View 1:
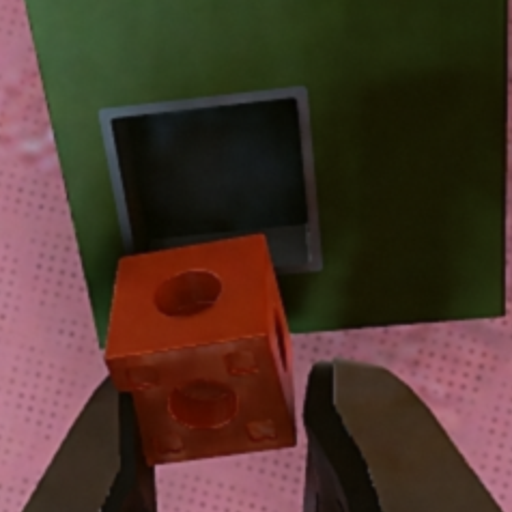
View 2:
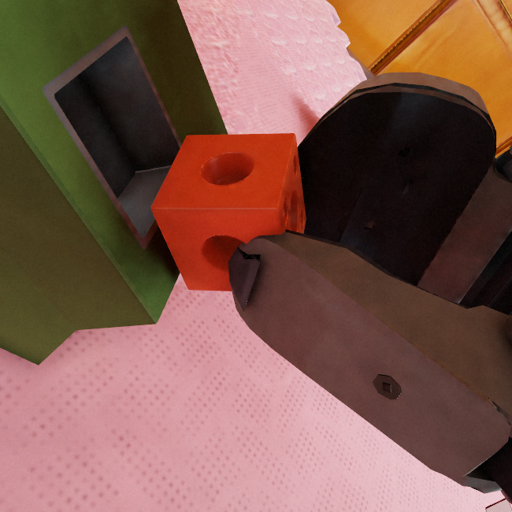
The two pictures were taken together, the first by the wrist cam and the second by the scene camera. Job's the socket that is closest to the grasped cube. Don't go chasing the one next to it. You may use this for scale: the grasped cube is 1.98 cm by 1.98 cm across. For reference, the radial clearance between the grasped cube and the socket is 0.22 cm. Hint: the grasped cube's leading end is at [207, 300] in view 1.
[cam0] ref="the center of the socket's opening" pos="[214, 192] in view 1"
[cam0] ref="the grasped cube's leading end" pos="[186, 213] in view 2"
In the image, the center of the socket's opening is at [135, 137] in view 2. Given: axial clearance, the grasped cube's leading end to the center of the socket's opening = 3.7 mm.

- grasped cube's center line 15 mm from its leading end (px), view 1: [204, 377]
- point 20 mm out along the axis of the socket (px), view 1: [207, 266]
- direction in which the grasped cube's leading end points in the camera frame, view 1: [0.05, -0.62, 0.78]
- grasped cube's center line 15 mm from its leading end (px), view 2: [268, 214]
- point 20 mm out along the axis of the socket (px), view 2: [248, 115]
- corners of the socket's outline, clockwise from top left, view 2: [52, 95], [127, 35], [187, 164], [143, 240]
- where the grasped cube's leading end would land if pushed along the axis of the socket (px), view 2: [168, 216]
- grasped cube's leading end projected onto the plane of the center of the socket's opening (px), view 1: [208, 286]
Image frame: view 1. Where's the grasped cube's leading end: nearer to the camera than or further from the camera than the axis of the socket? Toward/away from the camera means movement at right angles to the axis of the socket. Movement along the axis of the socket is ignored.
further
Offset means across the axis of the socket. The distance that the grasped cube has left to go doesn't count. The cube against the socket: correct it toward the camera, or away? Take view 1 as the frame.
toward the camera
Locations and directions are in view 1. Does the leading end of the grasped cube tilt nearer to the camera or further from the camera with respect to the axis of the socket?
nearer
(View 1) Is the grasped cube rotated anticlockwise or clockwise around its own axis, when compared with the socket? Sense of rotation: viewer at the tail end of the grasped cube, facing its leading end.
anticlockwise
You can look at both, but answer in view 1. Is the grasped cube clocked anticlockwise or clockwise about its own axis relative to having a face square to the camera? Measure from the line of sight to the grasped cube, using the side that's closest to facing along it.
anticlockwise
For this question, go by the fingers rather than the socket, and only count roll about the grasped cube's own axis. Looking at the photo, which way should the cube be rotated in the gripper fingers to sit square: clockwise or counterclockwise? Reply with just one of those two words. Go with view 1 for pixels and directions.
clockwise
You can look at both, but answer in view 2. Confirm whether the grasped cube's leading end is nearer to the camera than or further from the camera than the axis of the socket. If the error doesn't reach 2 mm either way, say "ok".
further
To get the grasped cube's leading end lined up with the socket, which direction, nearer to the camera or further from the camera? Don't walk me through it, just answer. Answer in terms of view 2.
nearer
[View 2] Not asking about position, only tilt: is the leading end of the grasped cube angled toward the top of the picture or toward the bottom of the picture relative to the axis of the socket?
up
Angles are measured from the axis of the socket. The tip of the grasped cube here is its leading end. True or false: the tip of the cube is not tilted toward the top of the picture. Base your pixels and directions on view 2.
False
